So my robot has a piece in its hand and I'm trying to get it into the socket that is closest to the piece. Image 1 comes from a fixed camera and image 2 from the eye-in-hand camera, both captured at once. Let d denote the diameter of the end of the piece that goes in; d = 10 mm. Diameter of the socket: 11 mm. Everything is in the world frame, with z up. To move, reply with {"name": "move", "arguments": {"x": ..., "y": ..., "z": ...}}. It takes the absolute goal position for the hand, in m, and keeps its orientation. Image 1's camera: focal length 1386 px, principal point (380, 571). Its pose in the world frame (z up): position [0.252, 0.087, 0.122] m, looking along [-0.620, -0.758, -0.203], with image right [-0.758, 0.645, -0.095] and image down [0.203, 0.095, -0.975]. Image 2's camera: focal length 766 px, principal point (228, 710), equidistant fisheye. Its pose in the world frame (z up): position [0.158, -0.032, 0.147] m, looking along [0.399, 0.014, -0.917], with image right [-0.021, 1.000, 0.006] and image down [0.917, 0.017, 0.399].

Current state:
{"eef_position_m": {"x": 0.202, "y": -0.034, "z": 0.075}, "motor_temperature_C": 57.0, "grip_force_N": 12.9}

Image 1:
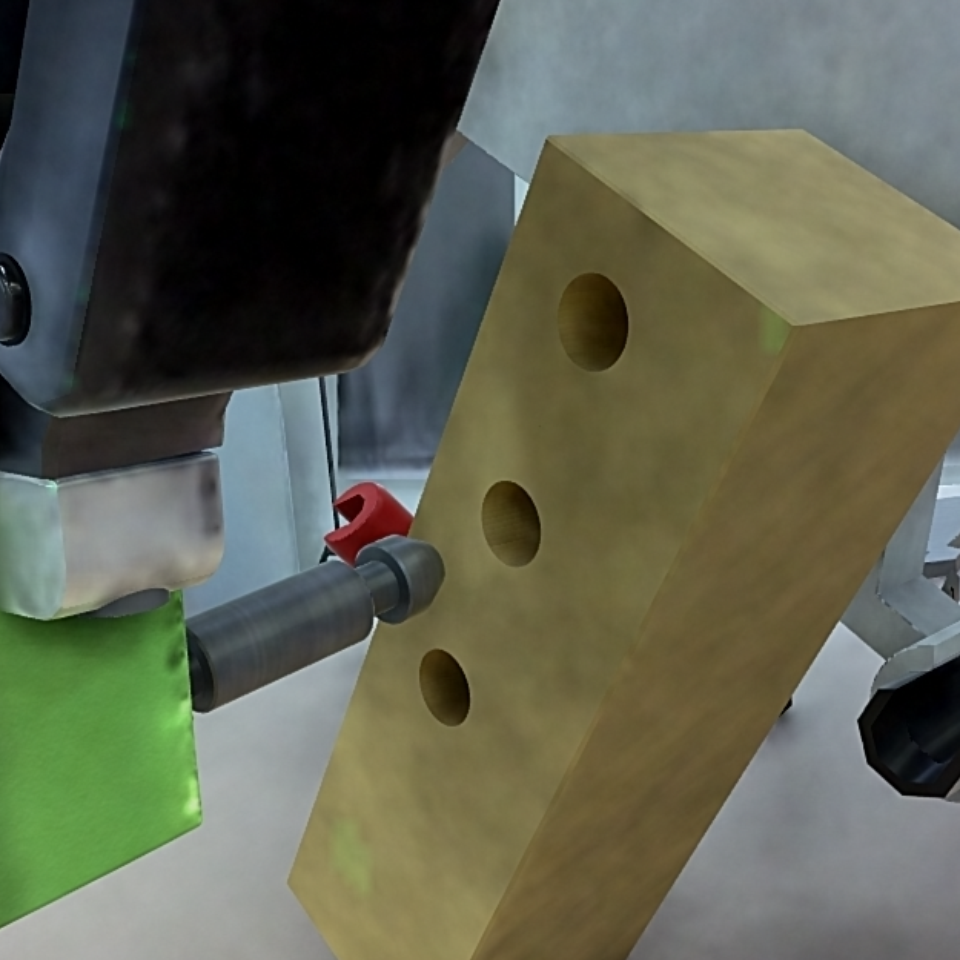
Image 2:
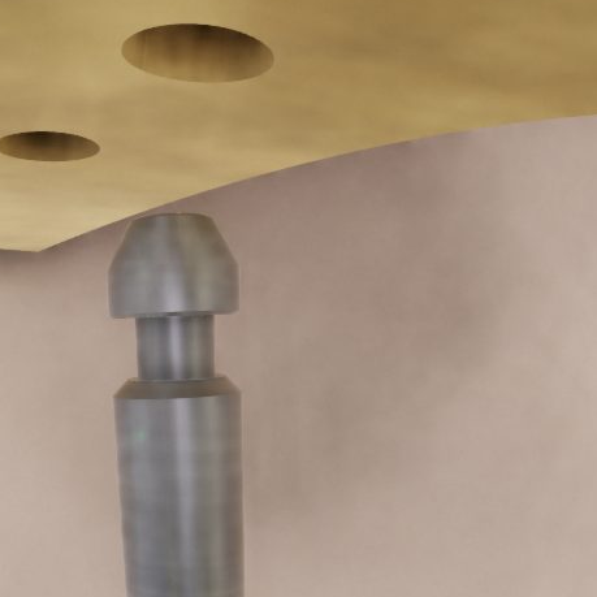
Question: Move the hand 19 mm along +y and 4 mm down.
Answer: {"name": "move", "arguments": {"x": 0.202, "y": -0.015, "z": 0.071}}
